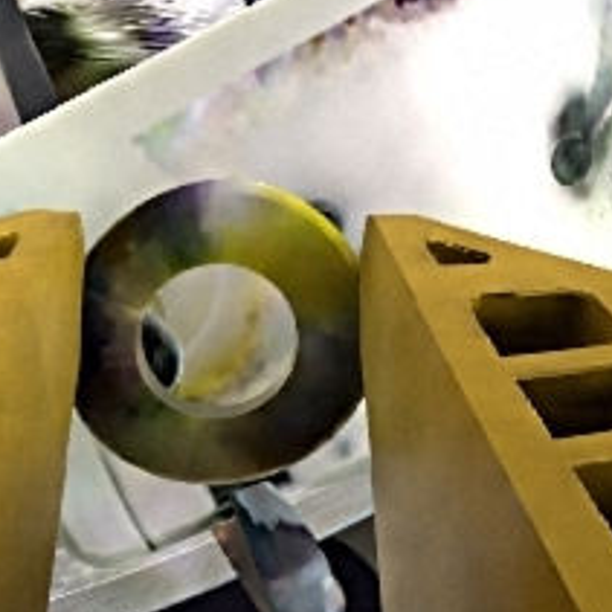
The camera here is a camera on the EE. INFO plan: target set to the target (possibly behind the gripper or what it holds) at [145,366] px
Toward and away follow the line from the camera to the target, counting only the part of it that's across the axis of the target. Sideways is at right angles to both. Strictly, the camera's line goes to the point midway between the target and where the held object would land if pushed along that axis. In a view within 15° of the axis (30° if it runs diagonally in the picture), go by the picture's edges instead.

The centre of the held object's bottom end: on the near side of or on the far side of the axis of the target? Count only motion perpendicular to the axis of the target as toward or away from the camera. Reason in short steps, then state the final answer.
Leading end at (215, 331), target at (145, 366)
Gap along the axis ≈ 16.3 mm
Pushed straight on, it lands at (184, 299)
Its miss has a component of 33.8 px to the near side
Scale that way ≈ 6.93 px/mm
Offset = 33.8 / 6.93 = 4.9 mm
Answer: Near side
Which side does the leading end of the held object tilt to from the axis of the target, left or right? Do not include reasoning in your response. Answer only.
Right
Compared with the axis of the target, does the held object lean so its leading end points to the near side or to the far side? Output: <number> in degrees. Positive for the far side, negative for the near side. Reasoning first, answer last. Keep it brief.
Leading end at (215, 331)
10 mm back along its center line: (213, 352)
If it were straight, that would be at (239, 356)
The difference has a component of 16.8 px to the near side
At about 8.56 px/mm, that's 16.8 / 8.56 = 2.0 mm
Its back end leans asin(2.0 / 10) = 12° that way, so its leading end points to the far side
Answer: 12
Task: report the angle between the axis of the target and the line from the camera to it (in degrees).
21
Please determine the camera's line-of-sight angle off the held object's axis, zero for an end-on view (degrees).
13
